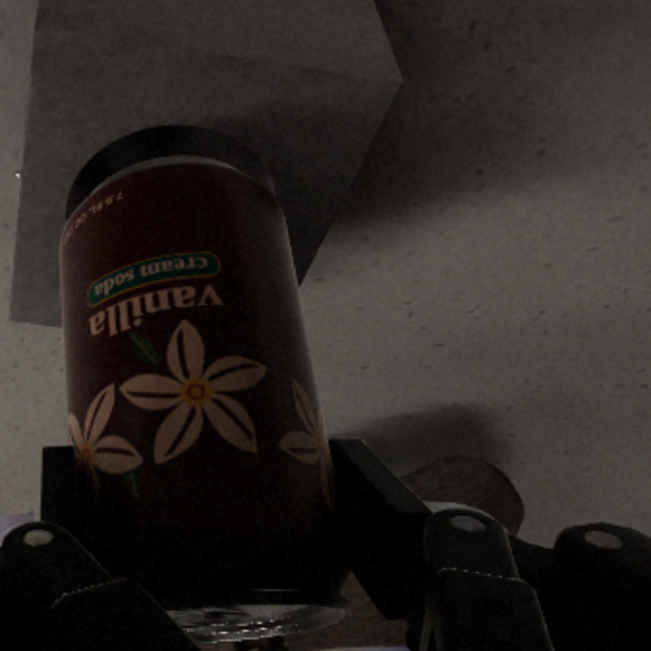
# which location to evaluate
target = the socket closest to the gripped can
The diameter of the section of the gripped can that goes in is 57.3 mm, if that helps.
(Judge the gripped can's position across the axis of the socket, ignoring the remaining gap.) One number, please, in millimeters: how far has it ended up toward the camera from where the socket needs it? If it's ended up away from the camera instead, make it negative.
+9.6 mm

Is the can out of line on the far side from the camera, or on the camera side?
On the camera side, 9.6 mm.

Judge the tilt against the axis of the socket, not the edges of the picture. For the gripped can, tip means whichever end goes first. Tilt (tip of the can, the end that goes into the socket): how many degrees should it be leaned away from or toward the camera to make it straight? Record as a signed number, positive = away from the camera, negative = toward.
13°

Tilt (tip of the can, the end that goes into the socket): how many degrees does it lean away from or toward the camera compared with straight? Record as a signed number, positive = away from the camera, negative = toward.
-13°

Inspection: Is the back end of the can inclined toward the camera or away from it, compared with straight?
The back end is inclined 13° away from the camera.

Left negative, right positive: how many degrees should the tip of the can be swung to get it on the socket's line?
4°

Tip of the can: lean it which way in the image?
Right
